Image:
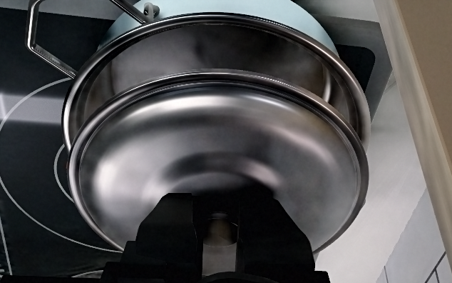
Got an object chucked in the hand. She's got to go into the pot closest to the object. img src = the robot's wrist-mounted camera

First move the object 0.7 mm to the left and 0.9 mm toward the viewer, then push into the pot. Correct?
No. That move goes the wrong way. Move the object 0.7 mm to the left and 0.9 mm away from the viewer. Then guide it straight in.
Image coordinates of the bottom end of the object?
x=219, y=187
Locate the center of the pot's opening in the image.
x=218, y=145
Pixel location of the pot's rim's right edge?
x=359, y=147
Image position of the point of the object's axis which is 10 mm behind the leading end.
x=219, y=212
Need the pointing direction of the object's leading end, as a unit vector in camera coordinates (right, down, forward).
[-0.02, -0.72, 0.70]
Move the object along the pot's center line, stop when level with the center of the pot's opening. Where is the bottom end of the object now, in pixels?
x=220, y=143
